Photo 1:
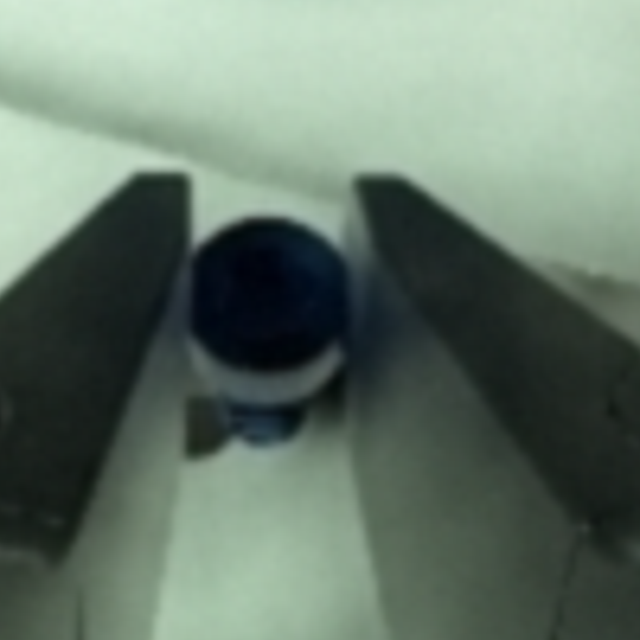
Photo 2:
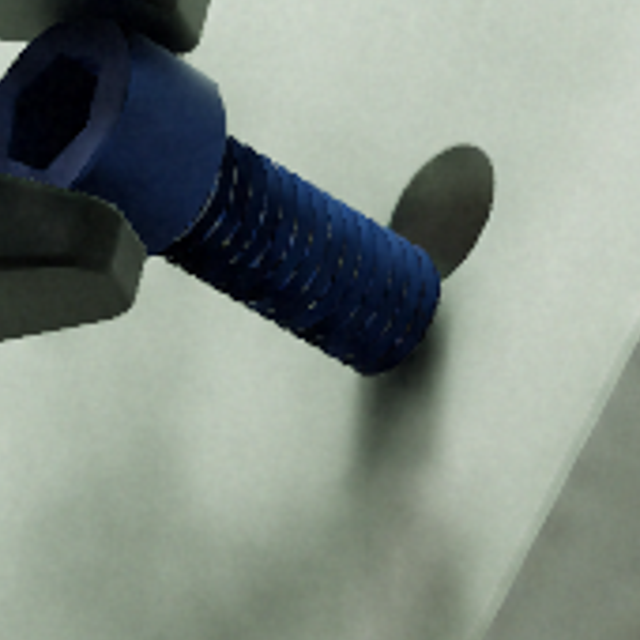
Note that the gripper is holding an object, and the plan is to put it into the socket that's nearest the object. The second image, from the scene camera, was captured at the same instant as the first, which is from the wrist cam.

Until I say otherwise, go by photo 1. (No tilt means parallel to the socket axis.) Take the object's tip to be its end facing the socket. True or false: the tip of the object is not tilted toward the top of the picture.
True
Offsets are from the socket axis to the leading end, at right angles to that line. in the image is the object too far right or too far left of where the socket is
too far right
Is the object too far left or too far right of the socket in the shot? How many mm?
Right, 6 mm
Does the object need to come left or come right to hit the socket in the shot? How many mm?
Left, 6 mm
